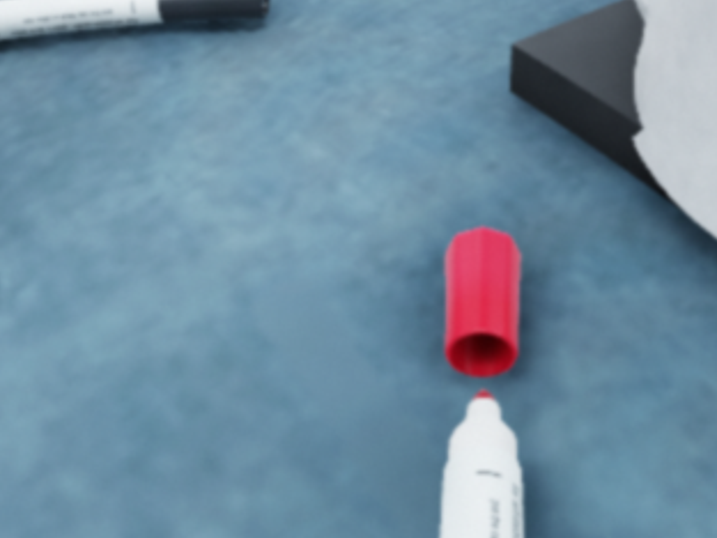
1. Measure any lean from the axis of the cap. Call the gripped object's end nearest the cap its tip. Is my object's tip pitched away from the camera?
Yes.
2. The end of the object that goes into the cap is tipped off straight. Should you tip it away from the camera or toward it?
toward
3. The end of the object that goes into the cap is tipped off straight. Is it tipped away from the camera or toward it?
away
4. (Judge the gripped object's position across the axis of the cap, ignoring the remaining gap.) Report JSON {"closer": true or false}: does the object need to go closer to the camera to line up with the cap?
{"closer": false}
